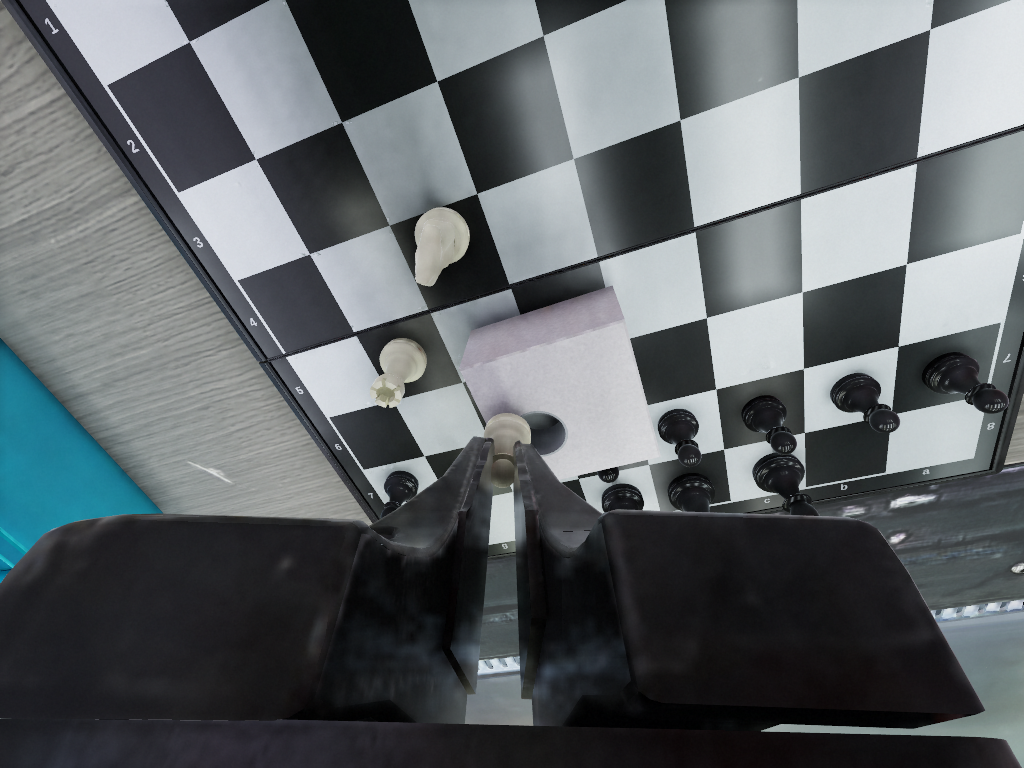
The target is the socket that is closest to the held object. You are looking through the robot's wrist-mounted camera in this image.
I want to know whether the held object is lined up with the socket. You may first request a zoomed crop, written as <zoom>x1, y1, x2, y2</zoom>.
<zoom>370, 330, 590, 550</zoom>
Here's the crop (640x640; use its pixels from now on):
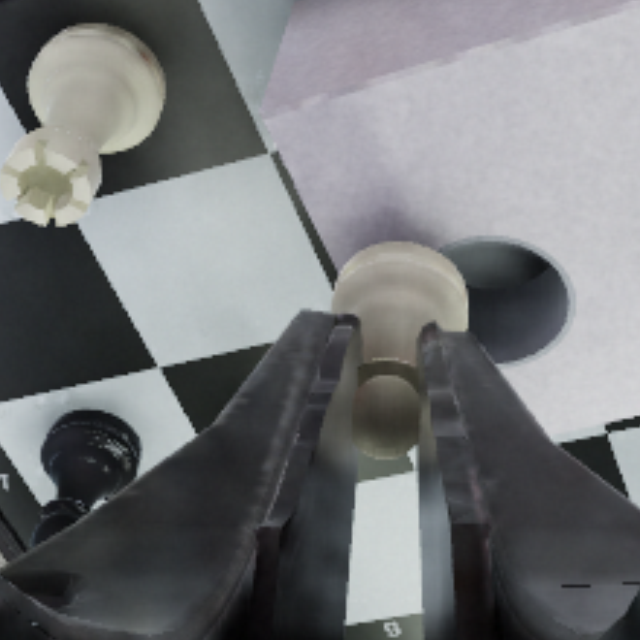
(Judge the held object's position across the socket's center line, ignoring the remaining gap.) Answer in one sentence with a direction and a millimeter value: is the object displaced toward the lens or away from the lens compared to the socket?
It is displaced 3.3 mm toward the lens.
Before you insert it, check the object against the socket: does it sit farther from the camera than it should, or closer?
Closer
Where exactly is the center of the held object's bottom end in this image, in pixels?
(401, 292)
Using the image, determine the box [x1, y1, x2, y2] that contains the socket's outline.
[413, 241, 568, 363]
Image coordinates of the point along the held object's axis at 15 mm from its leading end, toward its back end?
(390, 379)
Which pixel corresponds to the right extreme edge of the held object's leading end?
(468, 296)
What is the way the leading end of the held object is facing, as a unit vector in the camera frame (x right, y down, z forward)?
[0.07, -0.55, 0.83]
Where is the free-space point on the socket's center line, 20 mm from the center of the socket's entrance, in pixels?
(489, 420)
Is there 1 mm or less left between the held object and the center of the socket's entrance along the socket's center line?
no
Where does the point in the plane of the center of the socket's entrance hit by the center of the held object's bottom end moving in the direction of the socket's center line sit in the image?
(403, 276)
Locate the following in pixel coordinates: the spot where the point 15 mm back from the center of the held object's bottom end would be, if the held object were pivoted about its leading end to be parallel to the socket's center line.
(392, 378)
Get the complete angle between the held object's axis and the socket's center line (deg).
1
